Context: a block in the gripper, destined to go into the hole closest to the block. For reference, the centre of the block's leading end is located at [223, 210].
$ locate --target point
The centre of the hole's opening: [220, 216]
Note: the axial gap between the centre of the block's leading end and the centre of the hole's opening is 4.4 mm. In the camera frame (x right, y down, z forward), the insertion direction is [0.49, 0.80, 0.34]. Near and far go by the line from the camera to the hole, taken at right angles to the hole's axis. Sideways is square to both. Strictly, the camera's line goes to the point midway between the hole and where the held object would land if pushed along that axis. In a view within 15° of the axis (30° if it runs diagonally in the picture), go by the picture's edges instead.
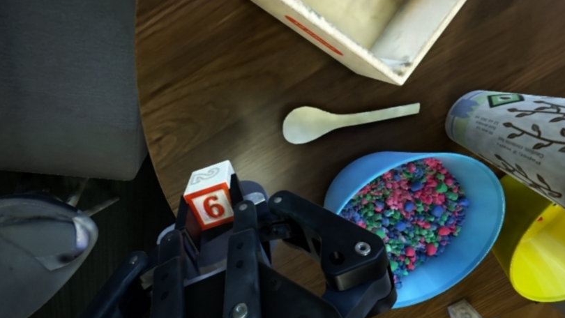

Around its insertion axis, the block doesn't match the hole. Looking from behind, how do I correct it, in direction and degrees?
Counter-clockwise by 7°

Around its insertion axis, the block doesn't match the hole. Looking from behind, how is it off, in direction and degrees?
Clockwise by 7°

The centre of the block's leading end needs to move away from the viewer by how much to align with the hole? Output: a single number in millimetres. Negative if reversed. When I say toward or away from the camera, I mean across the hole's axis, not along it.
2.6

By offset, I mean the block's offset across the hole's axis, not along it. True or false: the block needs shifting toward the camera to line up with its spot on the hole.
False

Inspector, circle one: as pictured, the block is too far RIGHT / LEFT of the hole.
Right

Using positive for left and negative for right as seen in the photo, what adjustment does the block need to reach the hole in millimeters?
+4.5 mm
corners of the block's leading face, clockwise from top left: [207, 203], [243, 191], [243, 218], [201, 231]
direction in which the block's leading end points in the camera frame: [0.35, 0.89, 0.30]
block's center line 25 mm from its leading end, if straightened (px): [205, 185]
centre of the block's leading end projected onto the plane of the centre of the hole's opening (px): [227, 214]
